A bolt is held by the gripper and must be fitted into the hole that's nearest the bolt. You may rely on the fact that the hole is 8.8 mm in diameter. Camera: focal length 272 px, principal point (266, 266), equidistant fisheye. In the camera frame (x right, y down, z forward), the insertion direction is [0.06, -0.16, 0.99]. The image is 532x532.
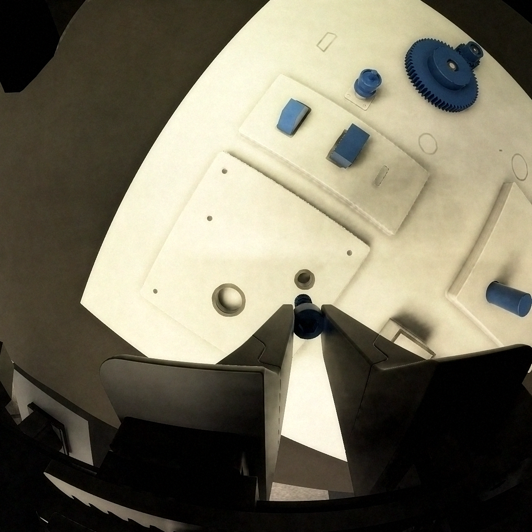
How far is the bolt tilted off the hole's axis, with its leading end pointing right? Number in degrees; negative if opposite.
-1
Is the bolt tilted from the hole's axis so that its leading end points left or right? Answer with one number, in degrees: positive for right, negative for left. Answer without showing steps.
-1
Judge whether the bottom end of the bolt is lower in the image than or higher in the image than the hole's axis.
Lower
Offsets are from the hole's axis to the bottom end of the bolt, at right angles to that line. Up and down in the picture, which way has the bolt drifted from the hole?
Down
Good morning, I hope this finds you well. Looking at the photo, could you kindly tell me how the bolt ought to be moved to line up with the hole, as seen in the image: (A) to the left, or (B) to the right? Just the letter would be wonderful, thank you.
B
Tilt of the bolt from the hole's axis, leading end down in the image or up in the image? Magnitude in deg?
Up, 2°
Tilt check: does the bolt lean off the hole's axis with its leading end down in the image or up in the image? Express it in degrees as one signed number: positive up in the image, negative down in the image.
2
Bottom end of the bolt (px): (302, 301)
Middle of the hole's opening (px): (304, 279)
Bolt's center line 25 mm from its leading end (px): (307, 321)
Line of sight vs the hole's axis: 13°
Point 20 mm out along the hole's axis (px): (307, 287)
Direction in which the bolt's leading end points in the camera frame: [0.05, -0.19, 0.98]
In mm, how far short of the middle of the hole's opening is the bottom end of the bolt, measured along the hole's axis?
Unclear from nearly end-on: probably 31 to 49 mm. A side view would settle it.
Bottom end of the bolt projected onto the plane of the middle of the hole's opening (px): (298, 284)
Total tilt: 2°
